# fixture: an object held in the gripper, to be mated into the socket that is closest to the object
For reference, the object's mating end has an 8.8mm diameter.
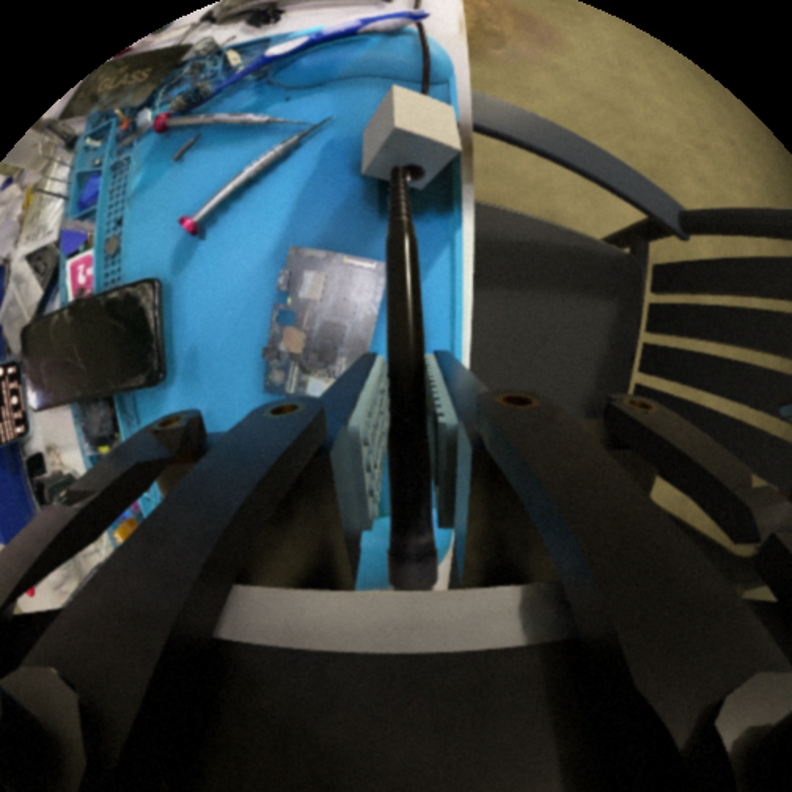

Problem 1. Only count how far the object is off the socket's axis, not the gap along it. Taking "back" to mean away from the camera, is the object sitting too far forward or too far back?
too far forward

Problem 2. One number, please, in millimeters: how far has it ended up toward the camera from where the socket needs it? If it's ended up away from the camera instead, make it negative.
+6.5 mm

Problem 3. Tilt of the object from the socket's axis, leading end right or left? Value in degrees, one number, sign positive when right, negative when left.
-1

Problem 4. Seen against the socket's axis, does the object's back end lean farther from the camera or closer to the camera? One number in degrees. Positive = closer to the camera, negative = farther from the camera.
4

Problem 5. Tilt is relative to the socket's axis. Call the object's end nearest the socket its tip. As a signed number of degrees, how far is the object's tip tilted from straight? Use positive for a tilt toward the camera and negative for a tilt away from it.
-4°

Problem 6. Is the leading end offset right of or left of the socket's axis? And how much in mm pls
left, 6.0 mm
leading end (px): (397,169)
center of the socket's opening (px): (411,173)
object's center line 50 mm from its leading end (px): (401,256)
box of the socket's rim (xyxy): [398, 165, 424, 180]
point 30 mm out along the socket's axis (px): (414,221)
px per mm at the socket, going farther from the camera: 1.4
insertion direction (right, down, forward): [-0.02, -0.99, -0.10]
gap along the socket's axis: 3.5 mm
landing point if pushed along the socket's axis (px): (397,164)
